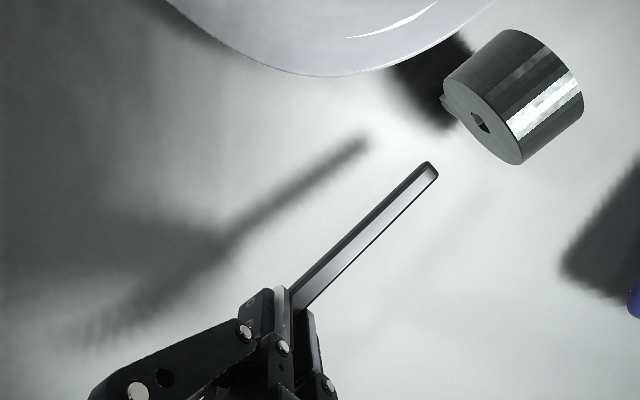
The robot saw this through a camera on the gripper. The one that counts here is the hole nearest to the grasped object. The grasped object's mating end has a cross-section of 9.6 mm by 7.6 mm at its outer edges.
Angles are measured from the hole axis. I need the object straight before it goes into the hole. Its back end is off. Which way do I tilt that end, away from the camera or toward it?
Away from the camera.

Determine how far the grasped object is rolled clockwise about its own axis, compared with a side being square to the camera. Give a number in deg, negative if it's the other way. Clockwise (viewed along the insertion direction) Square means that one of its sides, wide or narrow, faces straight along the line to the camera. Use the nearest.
20

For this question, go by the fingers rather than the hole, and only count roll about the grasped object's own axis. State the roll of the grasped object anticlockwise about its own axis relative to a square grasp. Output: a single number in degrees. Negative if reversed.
9

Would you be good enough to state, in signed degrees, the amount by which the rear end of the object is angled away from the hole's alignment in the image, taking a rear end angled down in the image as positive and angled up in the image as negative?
+5°

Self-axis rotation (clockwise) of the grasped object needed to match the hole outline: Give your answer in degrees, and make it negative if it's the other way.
14

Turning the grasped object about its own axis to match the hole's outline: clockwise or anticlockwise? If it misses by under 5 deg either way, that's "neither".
clockwise

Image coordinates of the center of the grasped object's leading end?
(433, 166)

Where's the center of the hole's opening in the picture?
(480, 122)

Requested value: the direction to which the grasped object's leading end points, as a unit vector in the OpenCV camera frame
[0.72, -0.69, 0.03]

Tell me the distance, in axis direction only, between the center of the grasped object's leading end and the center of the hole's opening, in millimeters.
29

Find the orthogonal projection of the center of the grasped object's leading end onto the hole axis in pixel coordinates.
(429, 164)

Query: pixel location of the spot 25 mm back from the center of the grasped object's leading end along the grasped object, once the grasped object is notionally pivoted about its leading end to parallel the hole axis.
(390, 201)

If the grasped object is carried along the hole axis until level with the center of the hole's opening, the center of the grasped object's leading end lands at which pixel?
(484, 125)
